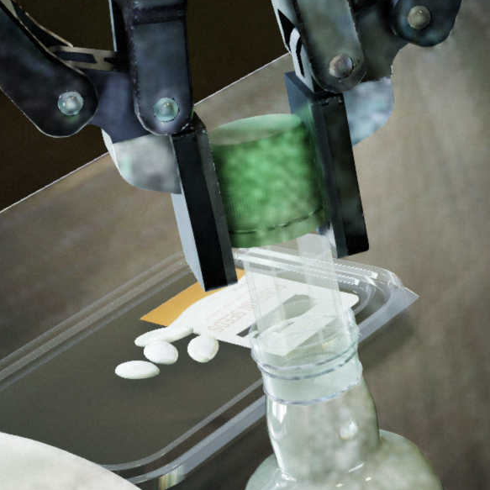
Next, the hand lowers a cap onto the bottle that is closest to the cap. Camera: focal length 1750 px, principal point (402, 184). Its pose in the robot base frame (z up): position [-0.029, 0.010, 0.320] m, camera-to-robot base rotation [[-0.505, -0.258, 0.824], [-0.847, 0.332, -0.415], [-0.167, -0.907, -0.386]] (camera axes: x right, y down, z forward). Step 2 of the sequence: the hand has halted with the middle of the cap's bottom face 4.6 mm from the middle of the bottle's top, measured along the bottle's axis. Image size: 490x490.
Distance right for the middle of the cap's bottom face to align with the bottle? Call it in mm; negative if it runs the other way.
2.0
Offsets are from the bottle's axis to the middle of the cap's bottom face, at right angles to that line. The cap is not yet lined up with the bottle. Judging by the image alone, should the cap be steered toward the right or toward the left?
Toward the right
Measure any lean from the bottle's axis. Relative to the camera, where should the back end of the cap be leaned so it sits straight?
Toward the camera
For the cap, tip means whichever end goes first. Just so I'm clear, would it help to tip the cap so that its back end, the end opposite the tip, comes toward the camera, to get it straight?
Yes
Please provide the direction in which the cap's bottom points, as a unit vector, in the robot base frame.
[-0.10, 0.04, -0.99]
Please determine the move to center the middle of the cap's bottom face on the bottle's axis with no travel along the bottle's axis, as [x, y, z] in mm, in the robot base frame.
[-4.7, -0.2, 0.0]
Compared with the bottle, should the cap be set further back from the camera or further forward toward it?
Further forward
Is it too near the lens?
No
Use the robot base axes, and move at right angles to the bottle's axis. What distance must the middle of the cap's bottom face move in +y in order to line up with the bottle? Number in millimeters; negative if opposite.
-0.2
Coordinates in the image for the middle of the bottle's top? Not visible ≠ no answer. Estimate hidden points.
(285, 252)
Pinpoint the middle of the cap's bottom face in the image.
(271, 228)
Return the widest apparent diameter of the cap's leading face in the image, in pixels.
113 px
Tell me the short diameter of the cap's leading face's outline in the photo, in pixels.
33 px
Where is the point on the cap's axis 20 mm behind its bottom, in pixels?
(252, 141)
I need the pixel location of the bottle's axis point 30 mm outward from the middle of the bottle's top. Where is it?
(258, 126)
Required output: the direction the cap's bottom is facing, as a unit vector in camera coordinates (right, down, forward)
[0.18, 0.94, 0.28]
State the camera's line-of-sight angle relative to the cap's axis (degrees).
73°
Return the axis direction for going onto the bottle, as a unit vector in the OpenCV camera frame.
[0.17, 0.91, 0.39]
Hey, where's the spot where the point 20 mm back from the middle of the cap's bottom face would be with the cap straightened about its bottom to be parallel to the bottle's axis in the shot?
(253, 144)
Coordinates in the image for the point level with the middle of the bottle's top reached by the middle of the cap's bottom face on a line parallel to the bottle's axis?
(275, 246)
